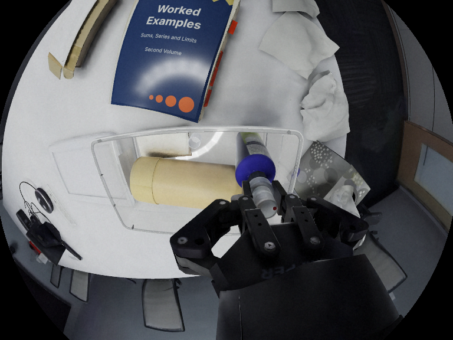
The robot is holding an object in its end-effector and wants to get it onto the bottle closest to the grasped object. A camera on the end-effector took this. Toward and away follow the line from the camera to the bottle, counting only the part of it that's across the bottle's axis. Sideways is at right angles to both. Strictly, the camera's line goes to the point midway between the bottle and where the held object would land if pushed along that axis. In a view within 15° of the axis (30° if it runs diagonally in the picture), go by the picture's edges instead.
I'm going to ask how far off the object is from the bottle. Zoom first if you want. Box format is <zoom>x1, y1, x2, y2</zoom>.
<zoom>220, 140, 320, 240</zoom>
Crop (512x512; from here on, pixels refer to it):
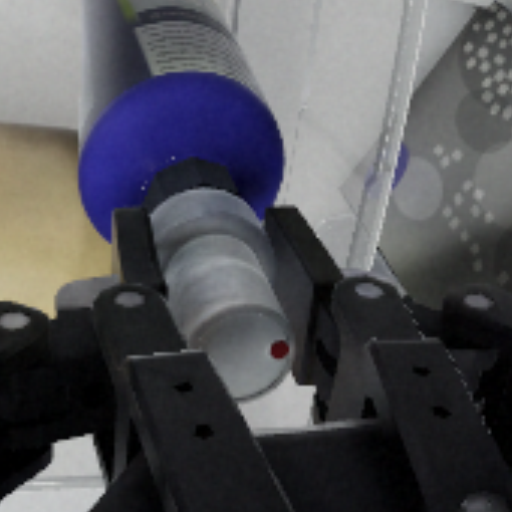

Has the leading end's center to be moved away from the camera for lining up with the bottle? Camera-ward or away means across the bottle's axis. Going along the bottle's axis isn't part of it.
No

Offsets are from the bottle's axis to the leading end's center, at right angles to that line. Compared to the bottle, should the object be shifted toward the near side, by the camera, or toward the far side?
Toward the near side, 1.9 mm.

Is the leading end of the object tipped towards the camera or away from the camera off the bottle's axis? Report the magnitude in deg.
14° away

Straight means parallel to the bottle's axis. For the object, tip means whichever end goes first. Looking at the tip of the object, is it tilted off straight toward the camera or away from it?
Away

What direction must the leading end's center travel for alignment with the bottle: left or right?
Right

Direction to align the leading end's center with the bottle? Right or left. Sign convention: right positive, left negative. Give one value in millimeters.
1.7

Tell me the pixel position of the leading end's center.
[200, 249]

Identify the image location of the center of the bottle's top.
[201, 228]

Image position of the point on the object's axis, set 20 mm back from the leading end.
[219, 287]

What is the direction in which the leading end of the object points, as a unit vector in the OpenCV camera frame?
[0.02, -0.25, 0.97]

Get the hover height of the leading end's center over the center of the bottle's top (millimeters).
4.7

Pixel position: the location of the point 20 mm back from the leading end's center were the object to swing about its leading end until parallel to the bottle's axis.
[221, 308]

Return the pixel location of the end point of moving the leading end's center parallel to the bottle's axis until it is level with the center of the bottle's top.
[196, 237]
